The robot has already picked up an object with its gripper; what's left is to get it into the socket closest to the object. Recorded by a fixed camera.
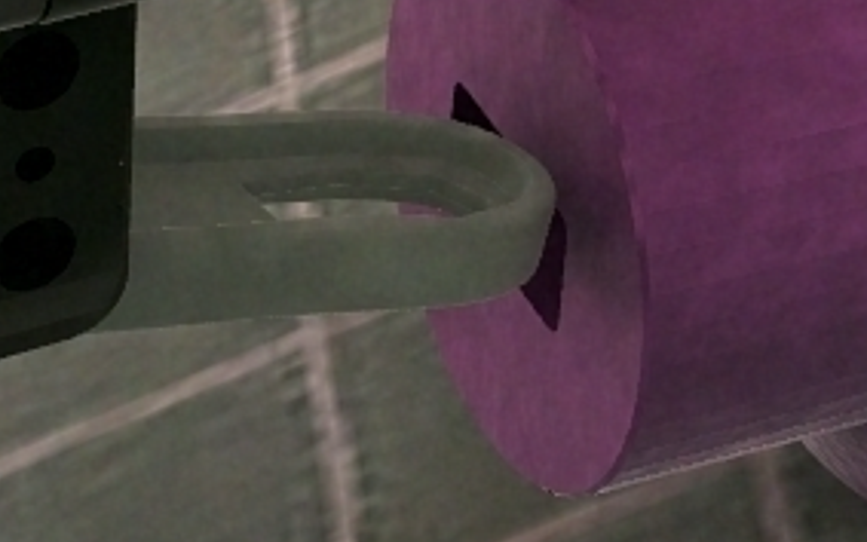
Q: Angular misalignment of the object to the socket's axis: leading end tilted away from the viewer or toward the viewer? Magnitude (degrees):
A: 13° away

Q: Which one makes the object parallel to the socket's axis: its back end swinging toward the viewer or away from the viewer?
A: Away

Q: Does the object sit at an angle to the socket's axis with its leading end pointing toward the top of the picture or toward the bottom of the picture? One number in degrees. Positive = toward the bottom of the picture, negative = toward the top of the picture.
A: 7

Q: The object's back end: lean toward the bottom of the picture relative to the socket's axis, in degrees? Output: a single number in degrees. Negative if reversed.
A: -7

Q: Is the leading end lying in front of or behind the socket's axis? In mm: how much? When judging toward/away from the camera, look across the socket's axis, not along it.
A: 9.7 mm in front

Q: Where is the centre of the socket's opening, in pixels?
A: (505, 205)

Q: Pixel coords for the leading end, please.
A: (534, 200)

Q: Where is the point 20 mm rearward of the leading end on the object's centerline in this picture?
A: (346, 212)

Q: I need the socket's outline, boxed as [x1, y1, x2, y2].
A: [444, 74, 570, 340]

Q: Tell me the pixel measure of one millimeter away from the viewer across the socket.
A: 4.2

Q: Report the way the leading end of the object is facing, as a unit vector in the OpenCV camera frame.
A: [0.79, -0.01, 0.61]

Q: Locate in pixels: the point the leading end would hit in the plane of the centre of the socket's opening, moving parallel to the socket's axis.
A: (546, 197)
